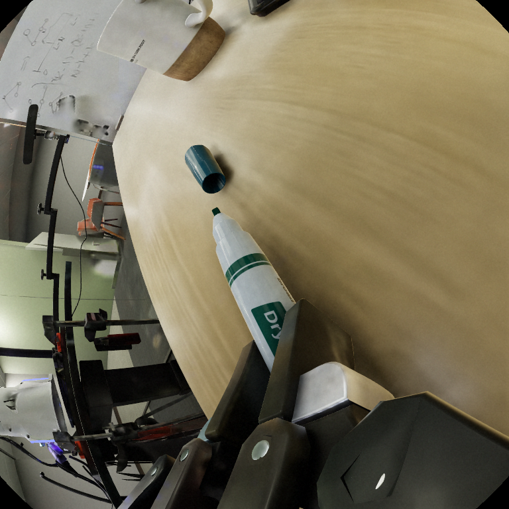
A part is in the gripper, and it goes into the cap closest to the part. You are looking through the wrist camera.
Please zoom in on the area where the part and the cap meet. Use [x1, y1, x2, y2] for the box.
[140, 170, 250, 280]
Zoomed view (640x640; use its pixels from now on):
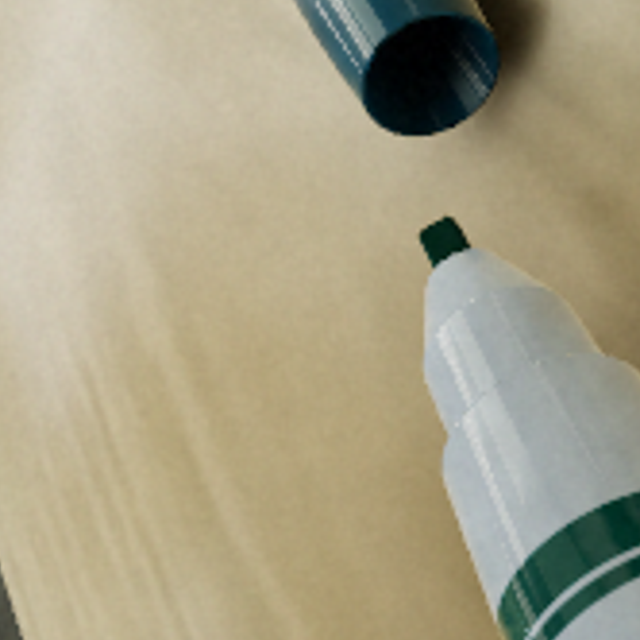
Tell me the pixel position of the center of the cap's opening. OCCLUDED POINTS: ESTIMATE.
[431, 76]
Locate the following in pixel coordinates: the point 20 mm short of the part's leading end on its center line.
[527, 398]
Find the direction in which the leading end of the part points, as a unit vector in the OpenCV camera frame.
[-0.43, -0.72, 0.54]
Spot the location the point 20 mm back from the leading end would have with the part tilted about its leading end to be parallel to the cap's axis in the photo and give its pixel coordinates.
[531, 399]
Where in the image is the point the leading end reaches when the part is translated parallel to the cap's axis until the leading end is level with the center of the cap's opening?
[364, 91]
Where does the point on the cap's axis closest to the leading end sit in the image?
[513, 210]
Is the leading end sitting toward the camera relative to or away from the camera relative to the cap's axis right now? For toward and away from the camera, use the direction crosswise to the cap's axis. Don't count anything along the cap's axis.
toward
